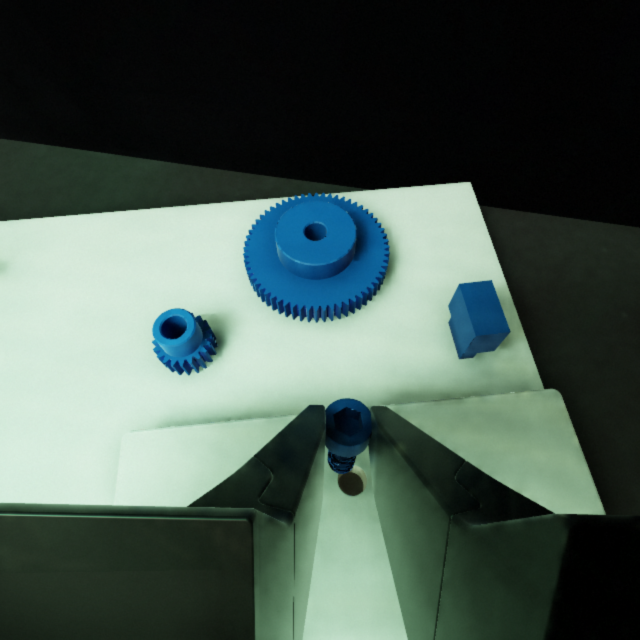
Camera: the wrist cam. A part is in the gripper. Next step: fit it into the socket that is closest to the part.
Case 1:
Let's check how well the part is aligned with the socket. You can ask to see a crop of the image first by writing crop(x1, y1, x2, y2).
crop(280, 410, 390, 520)
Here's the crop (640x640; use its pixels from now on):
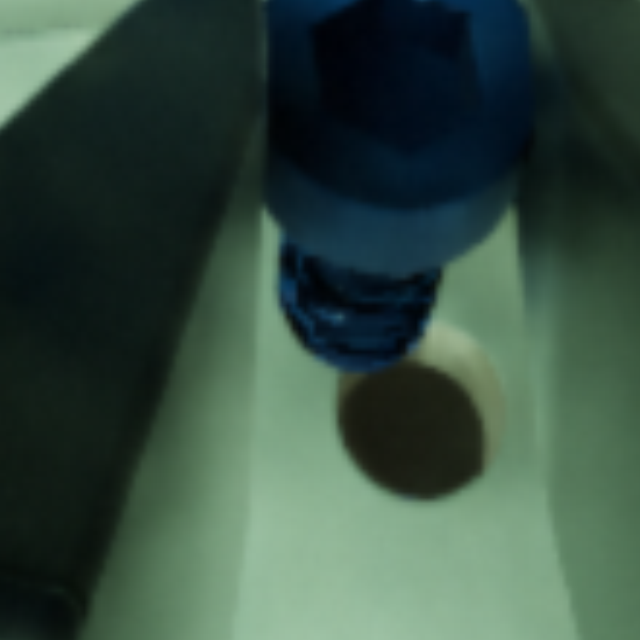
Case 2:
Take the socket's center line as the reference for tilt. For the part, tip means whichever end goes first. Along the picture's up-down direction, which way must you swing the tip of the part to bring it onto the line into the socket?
Upward
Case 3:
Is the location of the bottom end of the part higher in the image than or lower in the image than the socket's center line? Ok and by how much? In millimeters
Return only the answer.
4.1 mm higher
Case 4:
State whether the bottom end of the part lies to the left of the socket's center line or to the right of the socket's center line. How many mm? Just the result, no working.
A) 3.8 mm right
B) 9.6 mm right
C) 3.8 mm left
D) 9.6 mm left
C
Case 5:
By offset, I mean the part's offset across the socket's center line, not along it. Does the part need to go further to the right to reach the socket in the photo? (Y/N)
Y
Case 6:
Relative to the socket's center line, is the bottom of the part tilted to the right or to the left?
left
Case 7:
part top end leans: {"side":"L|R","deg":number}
{"side":"R","deg":2.2}
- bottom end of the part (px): (355, 291)
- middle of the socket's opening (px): (421, 408)
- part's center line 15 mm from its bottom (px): (375, 182)
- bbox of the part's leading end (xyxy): [276, 213, 435, 371]
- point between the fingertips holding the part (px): (358, 90)
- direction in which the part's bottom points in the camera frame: [-0.02, 0.60, 0.80]
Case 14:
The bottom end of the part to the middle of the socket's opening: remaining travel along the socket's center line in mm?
Can't tell exactly when looking along the axis: probably 5 to 21 mm. A look from the side would settle it.
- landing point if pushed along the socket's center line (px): (349, 329)
